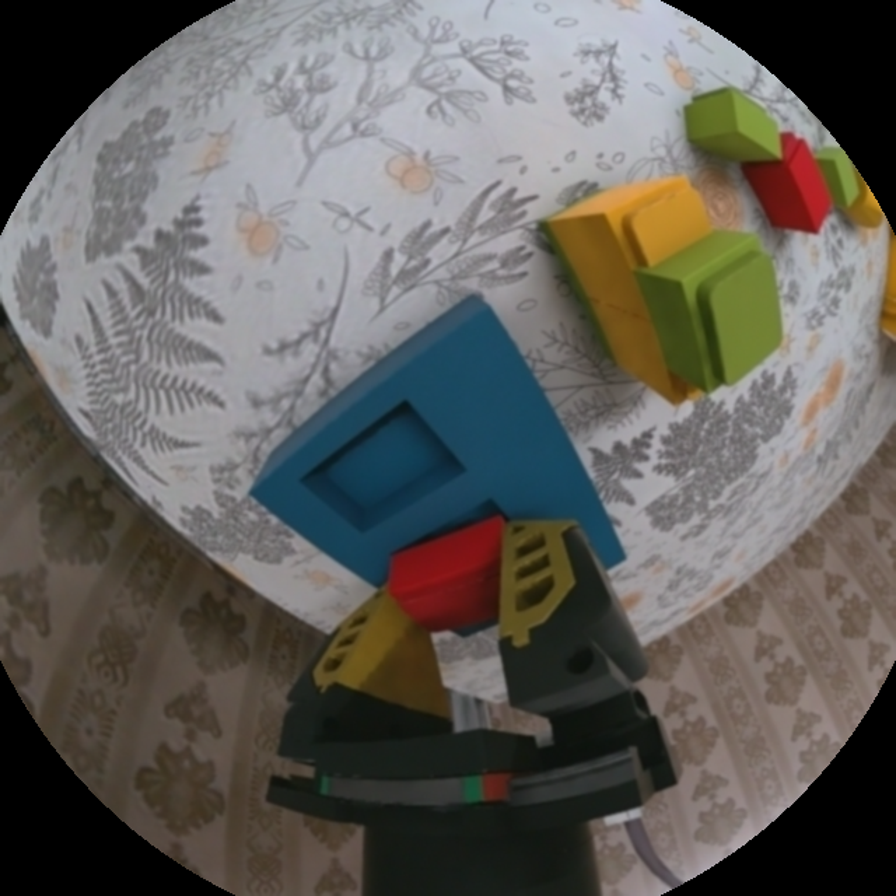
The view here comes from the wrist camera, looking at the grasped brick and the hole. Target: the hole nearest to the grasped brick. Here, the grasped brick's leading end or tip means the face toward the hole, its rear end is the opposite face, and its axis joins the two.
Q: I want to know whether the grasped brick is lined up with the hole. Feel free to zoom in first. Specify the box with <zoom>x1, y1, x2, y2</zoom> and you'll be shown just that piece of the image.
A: <zoom>340, 420, 580, 660</zoom>
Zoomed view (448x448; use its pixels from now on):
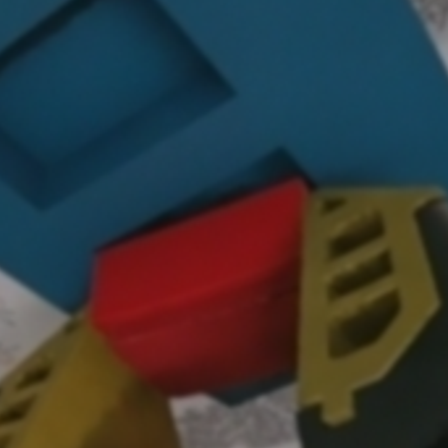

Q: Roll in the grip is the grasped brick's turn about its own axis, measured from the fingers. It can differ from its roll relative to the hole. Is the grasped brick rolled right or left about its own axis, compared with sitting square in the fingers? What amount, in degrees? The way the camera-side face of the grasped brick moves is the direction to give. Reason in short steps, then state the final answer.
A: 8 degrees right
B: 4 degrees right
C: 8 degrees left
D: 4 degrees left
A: Across its leading end, its midline runs from [134, 291] to [327, 224]
Square in the fingers, that would run from [142, 298] to [320, 215]
So it's rolled about 8° right
Answer: A

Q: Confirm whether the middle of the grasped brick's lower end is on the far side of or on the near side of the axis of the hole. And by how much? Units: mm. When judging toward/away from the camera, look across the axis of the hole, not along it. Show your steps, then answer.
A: Leading end at [226, 261], hole at [225, 242]
Gap along the axis ≈ 5.4 mm
Pushed straight in, it lands at [223, 242]
Its miss has a component of 0.4 px to the far side
Scale that way ≈ 2.79 px/mm
Offset = 0.4 / 2.79 = 0.1 mm
Answer: 0.1 mm to the far side

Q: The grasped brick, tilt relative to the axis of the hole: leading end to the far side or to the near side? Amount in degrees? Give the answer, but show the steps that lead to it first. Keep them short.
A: If it were straight, the grasped brick would be seen about 52° from end-on
It's seen about 50° from end-on
Its rear end leans 52 - 50 = 2° to the near side, so its leading end points to the far side
Answer: 2 degrees to the far side

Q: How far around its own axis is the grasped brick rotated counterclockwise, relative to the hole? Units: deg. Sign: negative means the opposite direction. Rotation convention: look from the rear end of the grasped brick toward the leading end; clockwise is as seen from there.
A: -8

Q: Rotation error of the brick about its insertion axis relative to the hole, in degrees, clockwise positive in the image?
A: +8

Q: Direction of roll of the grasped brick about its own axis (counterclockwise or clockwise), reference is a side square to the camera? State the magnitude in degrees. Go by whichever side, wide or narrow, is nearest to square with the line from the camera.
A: 23 degrees counterclockwise
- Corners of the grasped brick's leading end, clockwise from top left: [96, 252], [300, 177], [349, 264], [167, 324]
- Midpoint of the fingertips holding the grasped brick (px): [219, 259]
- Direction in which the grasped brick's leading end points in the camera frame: [-0.02, -0.52, 0.85]
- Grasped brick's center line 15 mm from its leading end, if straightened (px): [235, 316]
